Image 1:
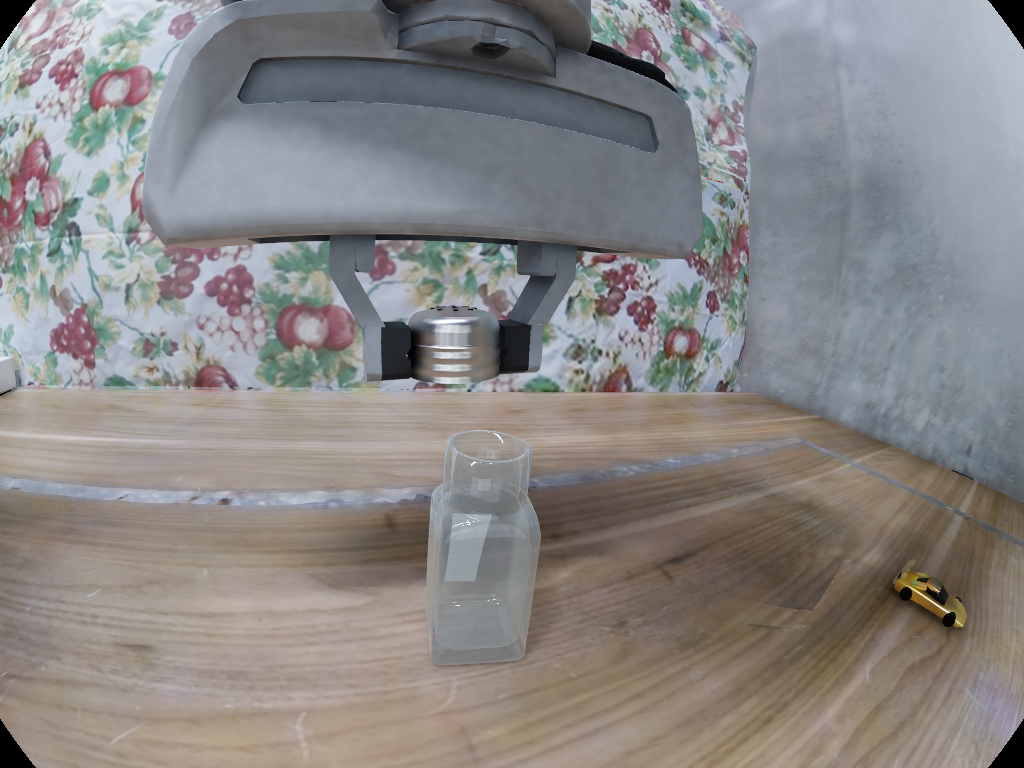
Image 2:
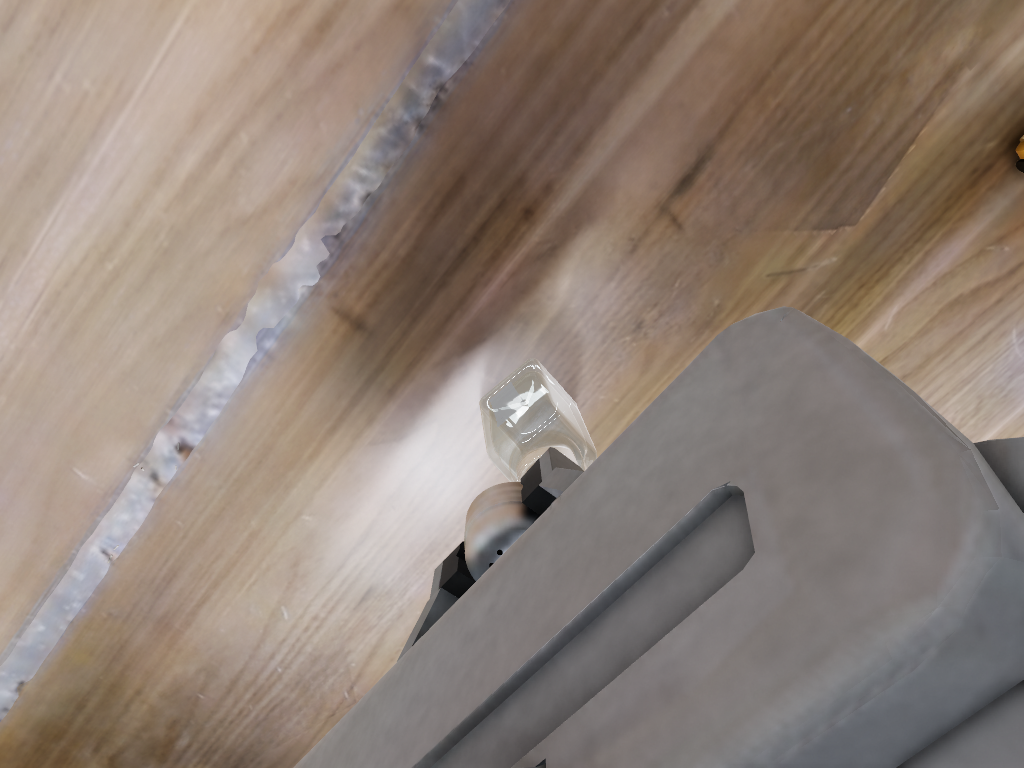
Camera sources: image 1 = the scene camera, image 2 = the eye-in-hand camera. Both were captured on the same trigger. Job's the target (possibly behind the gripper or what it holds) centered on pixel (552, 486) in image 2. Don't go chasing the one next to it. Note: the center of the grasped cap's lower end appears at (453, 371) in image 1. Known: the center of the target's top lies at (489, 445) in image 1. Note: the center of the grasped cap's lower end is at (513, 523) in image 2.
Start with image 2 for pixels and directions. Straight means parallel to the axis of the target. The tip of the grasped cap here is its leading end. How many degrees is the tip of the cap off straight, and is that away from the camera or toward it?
3°, toward the camera
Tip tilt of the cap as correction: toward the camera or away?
As correction, the tip should be tilted 3° away from the camera.
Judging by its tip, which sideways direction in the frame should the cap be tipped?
Left
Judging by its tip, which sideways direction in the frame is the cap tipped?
Right
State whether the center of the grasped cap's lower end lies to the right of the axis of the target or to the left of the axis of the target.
Left
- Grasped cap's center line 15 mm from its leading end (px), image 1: (453, 328)
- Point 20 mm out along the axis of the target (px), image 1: (494, 389)
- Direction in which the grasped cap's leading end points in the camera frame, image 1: [-0.03, 0.96, 0.26]
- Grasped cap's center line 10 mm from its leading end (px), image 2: (514, 541)
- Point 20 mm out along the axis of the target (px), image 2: (560, 514)
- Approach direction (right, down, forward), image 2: [-0.07, -0.31, 0.95]
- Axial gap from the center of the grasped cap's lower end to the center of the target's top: 23 mm
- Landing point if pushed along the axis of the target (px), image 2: (509, 490)
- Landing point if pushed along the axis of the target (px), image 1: (448, 433)
